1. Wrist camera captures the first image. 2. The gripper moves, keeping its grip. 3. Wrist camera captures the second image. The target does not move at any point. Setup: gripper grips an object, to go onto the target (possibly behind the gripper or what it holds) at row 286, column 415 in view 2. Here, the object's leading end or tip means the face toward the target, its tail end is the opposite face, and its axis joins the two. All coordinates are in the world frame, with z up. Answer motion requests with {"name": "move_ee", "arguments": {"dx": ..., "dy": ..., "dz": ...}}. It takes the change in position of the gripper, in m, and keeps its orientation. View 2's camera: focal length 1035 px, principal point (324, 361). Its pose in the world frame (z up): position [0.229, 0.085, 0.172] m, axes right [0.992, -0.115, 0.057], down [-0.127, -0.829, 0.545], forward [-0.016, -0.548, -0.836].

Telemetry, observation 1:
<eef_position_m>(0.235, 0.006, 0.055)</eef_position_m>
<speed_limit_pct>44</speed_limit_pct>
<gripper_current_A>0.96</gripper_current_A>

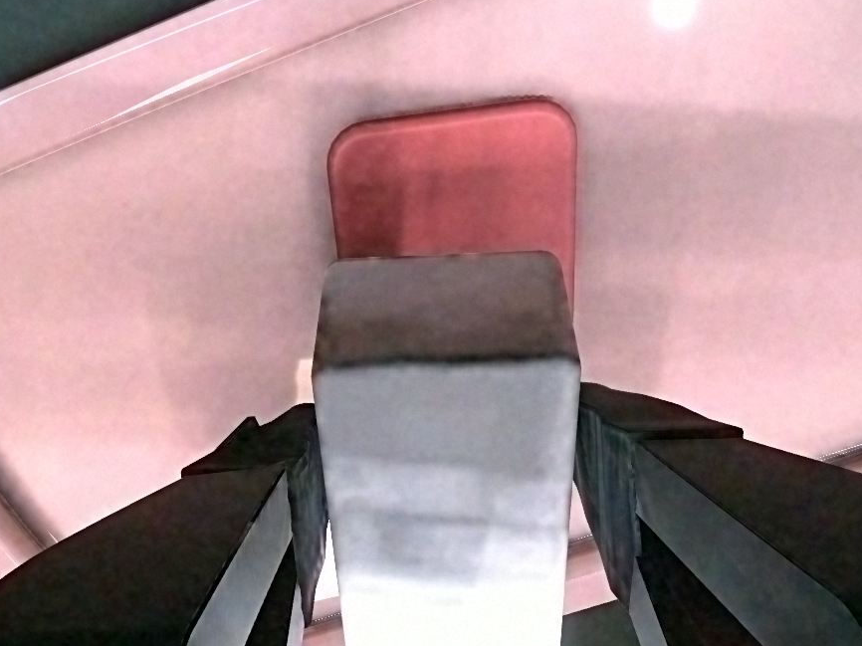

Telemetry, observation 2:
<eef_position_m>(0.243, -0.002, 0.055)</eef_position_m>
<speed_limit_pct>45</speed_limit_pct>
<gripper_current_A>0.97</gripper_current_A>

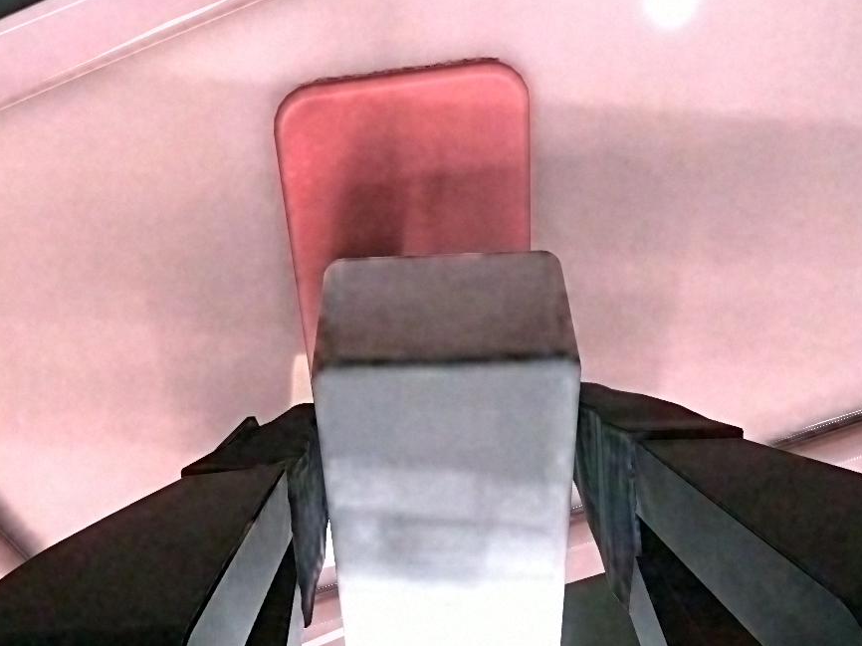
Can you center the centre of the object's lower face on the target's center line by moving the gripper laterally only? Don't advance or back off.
{"name": "move_ee", "arguments": {"dx": 0.001, "dy": 0.008, "dz": 0.000}}

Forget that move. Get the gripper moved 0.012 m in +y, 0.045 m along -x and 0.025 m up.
{"name": "move_ee", "arguments": {"dx": -0.045, "dy": 0.012, "dz": 0.025}}

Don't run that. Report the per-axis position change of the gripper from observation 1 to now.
(0.008, -0.008, 0.000)
